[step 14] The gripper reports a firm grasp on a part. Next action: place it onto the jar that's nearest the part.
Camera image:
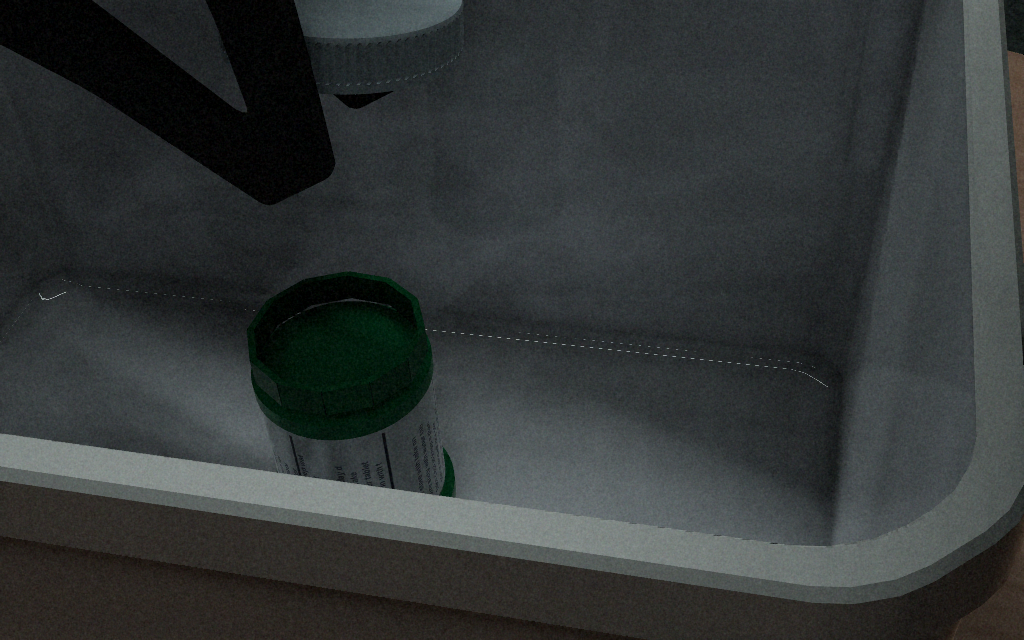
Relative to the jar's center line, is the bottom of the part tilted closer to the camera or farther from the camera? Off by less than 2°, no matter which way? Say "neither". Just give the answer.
closer
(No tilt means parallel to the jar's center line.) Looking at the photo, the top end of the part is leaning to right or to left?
right
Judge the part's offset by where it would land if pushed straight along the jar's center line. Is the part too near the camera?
No
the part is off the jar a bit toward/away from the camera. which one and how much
away, 4 mm
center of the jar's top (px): (335, 328)
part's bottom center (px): (342, 47)
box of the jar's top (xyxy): [247, 271, 423, 391]
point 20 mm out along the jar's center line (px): (319, 249)
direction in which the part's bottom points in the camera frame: [-0.05, 0.84, 0.53]
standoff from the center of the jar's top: 59 mm
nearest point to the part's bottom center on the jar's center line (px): (283, 68)
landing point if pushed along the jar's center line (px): (385, 306)
